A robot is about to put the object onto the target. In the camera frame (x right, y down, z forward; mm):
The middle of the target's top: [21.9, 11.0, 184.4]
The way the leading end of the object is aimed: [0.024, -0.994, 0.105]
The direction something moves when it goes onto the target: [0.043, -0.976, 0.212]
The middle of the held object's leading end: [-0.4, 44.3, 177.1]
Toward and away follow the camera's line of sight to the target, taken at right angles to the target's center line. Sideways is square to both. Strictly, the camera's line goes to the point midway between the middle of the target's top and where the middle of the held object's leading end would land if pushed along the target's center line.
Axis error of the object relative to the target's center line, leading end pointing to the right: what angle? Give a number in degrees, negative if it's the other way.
-1
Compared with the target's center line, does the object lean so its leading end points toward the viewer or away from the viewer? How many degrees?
toward, 6°
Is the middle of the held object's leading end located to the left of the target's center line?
yes
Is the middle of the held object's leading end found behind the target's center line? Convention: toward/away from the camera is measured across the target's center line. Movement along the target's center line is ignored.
no
